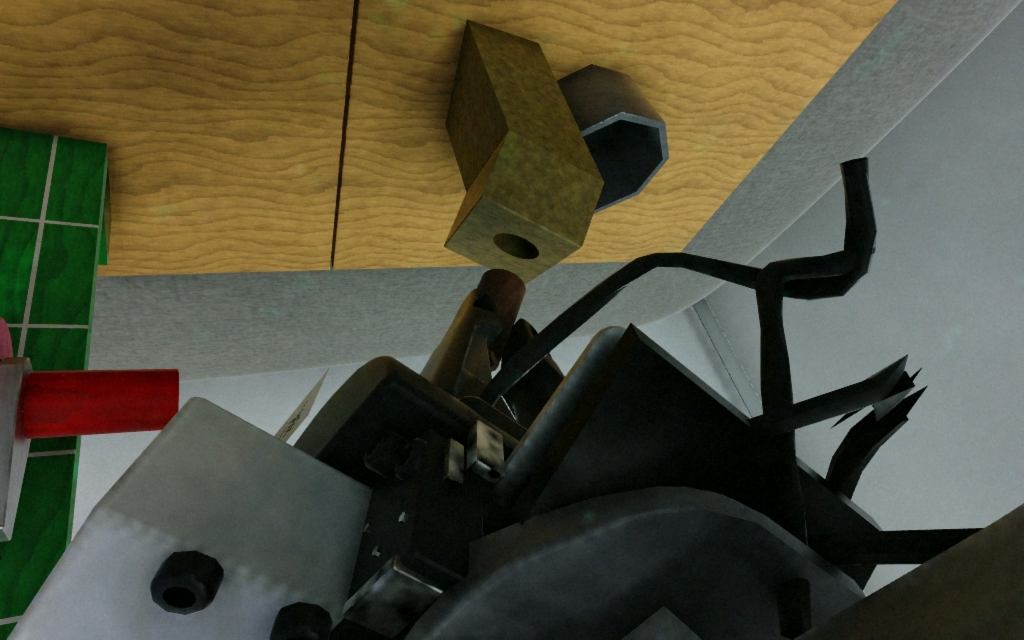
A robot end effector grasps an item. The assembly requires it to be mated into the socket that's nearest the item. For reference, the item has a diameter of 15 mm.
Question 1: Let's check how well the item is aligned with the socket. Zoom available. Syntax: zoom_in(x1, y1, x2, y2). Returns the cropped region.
zoom_in(430, 200, 580, 350)
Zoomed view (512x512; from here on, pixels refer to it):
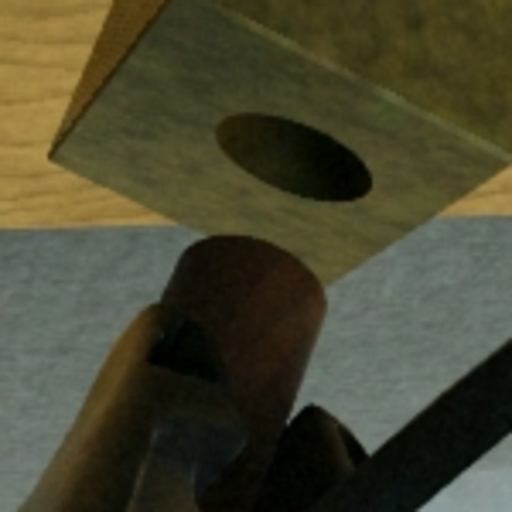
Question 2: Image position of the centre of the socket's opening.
[293, 159]
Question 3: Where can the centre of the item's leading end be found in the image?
[251, 291]
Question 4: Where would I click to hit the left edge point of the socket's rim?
[216, 129]
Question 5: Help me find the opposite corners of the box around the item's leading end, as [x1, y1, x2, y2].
[175, 232, 328, 346]
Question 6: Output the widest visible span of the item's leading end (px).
160
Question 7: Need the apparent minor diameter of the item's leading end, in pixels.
104
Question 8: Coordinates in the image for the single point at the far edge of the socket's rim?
[281, 190]
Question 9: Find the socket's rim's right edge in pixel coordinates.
[370, 189]
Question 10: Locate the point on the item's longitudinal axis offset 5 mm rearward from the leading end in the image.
[236, 328]
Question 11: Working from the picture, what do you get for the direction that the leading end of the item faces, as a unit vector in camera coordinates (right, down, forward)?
[0.28, -0.74, 0.61]
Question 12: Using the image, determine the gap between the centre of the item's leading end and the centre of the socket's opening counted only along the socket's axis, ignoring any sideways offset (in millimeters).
17
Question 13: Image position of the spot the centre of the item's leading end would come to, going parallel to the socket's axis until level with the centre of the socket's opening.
[309, 140]
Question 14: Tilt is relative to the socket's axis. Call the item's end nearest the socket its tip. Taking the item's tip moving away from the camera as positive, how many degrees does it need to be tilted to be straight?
-20°
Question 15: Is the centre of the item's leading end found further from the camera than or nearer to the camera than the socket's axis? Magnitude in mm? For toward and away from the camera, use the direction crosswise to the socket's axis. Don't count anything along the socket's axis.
5 mm nearer
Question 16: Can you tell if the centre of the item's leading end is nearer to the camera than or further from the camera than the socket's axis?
nearer
